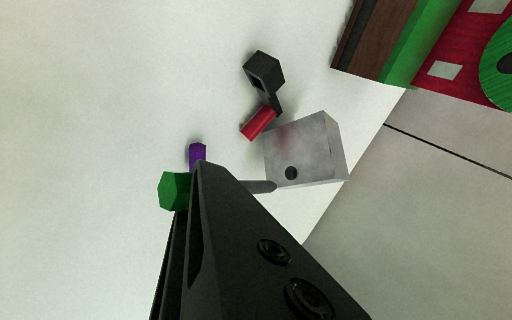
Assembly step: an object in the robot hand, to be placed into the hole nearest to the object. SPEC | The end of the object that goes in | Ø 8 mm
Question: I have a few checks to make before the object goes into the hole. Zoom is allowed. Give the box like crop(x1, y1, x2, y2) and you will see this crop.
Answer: crop(220, 130, 320, 230)
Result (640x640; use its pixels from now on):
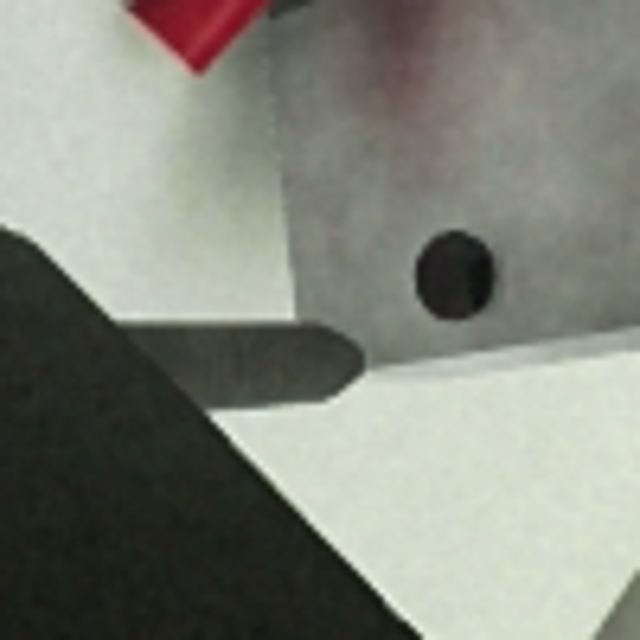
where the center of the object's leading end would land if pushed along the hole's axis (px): [470, 363]
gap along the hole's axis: 25.8 mm
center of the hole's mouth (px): [454, 276]

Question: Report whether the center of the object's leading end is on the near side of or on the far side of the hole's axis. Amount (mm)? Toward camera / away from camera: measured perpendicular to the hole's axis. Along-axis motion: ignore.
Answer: near side, 2.7 mm

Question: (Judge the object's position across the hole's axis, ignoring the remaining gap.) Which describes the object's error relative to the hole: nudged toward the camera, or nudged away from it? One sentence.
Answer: It's nudged toward the camera.

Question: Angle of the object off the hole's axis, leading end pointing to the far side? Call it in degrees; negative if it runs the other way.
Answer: 0
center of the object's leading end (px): [348, 362]
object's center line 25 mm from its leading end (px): [185, 368]

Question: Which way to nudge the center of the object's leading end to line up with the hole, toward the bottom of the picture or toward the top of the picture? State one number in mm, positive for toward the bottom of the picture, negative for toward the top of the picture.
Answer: -10.2

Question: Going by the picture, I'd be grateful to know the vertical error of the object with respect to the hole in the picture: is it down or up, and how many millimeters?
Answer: Down, 10.2 mm
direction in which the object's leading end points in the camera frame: [0.64, 0.08, 0.77]
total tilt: 2°
